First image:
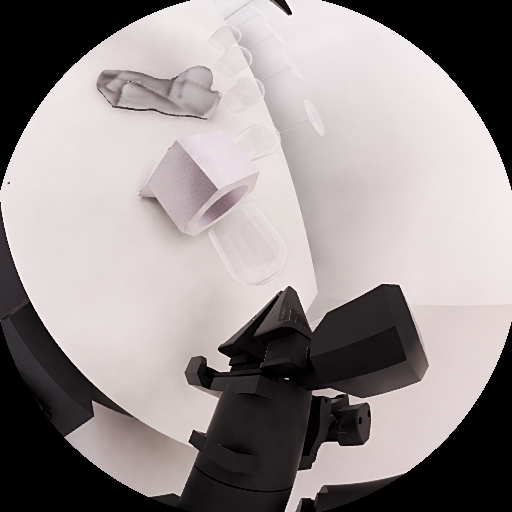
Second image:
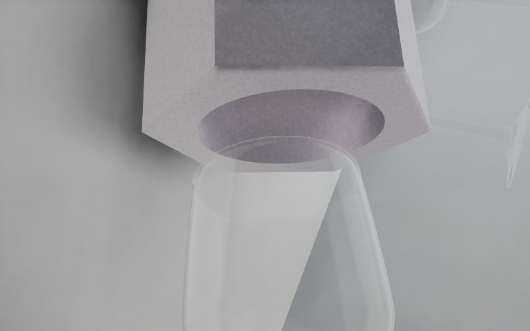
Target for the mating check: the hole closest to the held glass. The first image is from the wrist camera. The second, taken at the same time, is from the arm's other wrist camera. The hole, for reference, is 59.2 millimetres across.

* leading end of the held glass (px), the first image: (233, 220)
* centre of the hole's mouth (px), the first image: (223, 206)
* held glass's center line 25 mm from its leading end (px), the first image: (246, 241)
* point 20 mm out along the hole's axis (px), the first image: (236, 223)
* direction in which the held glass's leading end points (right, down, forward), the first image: [-0.54, -0.83, 0.12]
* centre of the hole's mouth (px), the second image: (290, 132)
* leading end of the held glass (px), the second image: (276, 183)
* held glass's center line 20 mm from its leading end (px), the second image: (280, 240)
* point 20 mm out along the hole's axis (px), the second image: (293, 193)
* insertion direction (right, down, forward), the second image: [-0.04, -0.94, 0.33]
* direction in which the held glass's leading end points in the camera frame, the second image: [-0.05, -0.84, 0.54]
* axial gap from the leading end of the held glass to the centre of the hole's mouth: 15 mm
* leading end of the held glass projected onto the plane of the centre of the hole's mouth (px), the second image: (274, 142)
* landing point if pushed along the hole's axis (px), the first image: (223, 208)

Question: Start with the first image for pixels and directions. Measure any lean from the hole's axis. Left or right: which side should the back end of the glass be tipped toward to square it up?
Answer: Right

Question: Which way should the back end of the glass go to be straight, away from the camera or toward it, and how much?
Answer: Away from the camera, 12 degrees.

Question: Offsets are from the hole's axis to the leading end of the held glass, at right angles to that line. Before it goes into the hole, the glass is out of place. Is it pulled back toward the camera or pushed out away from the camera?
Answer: Pushed out

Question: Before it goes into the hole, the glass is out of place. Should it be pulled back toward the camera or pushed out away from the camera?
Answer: Pulled back
